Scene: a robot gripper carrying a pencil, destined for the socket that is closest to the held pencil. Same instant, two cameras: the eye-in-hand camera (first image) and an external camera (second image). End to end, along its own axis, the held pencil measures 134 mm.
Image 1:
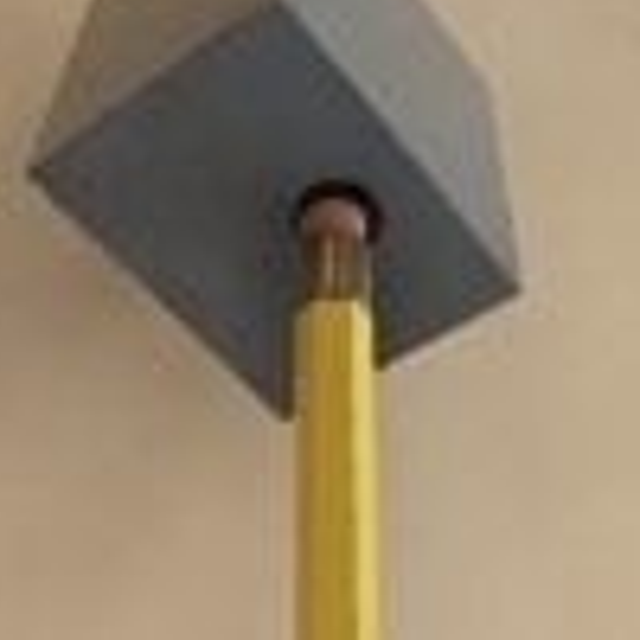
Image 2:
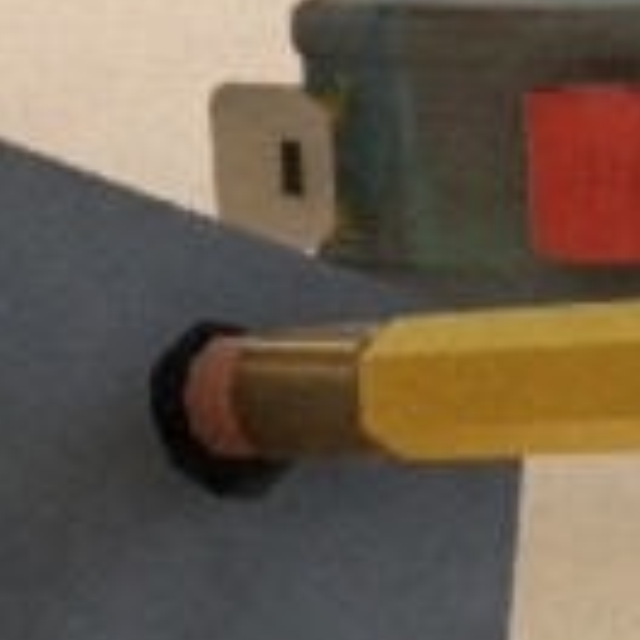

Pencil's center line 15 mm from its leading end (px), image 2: (414, 388)
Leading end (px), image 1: (333, 217)
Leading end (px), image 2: (225, 397)

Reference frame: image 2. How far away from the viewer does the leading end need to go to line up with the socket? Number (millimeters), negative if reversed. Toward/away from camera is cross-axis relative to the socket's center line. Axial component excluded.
+1
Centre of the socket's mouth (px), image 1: (337, 218)
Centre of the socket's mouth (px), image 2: (228, 410)

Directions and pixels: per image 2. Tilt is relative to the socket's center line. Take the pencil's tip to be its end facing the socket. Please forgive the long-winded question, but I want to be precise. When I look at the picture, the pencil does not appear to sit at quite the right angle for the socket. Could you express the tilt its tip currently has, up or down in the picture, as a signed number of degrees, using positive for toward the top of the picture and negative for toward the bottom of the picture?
+17°

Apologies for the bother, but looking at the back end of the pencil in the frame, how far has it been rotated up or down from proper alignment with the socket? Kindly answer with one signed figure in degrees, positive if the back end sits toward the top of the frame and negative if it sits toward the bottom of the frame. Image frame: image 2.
-17°
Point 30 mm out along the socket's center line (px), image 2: (533, 254)
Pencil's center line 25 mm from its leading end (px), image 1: (334, 405)

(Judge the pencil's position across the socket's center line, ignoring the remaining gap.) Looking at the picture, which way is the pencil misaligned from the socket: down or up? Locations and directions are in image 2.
Up
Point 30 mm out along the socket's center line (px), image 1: (334, 388)
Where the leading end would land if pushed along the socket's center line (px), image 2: (215, 402)

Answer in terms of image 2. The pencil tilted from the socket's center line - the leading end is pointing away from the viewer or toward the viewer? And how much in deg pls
Toward, 5°

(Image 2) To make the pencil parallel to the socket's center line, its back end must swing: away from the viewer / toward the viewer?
Toward
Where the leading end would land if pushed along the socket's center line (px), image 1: (333, 212)
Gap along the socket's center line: 1 mm
